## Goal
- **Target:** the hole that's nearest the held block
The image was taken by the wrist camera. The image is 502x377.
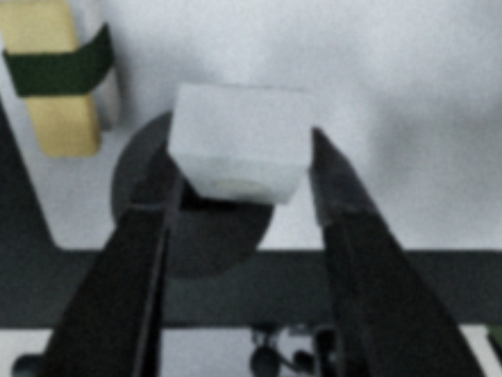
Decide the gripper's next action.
Twist the held block 6° counterclockwise, as seen from its back end. Shift the held block 22.9 mm left and 1.3 mm down in the image. Then guide it straight in.

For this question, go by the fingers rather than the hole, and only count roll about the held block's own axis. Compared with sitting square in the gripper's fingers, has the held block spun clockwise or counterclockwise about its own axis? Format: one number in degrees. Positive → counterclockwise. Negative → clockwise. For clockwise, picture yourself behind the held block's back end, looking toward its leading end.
-6
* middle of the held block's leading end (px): [244, 176]
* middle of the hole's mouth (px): [192, 183]
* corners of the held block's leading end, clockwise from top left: [205, 148], [289, 156], [288, 206], [198, 197]
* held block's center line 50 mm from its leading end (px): [242, 141]
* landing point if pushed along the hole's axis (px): [245, 179]
